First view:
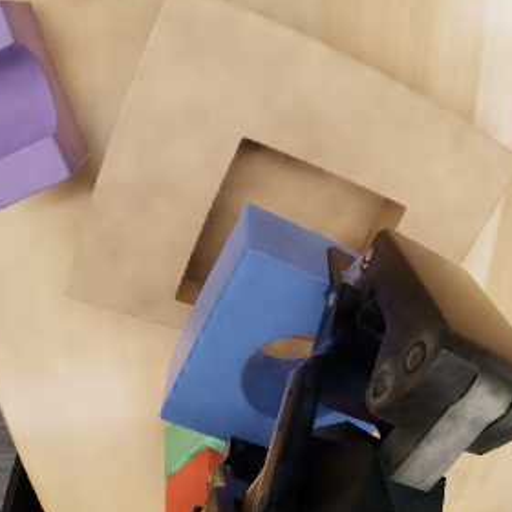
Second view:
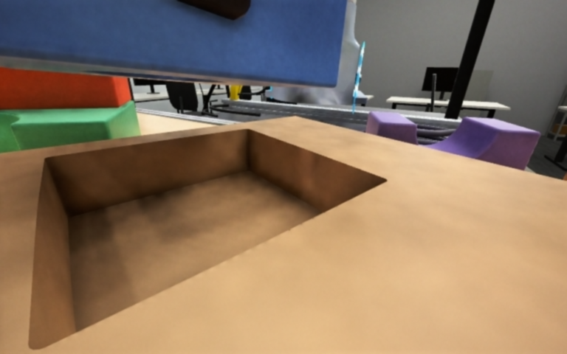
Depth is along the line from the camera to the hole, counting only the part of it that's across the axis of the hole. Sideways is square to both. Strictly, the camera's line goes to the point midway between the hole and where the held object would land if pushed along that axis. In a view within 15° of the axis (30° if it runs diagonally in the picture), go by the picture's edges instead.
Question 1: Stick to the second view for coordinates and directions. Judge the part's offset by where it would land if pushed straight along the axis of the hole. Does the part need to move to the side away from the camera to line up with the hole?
No

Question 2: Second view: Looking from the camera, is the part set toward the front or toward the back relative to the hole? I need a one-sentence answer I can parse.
It is set toward the back.

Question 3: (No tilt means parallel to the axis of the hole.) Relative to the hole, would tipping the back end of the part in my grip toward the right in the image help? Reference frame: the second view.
No

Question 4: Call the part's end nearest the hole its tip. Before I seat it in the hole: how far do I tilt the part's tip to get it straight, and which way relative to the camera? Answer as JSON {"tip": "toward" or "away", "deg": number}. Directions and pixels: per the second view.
{"tip": "away", "deg": 5}

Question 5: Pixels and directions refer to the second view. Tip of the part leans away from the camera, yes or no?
No

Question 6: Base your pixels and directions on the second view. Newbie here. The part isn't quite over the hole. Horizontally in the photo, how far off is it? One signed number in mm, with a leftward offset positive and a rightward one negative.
+10.2 mm

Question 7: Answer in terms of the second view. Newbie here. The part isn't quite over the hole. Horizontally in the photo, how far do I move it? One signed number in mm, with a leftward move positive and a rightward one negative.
-10.2 mm

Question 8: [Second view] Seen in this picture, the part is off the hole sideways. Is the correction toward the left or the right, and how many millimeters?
Toward the right, 10.2 mm
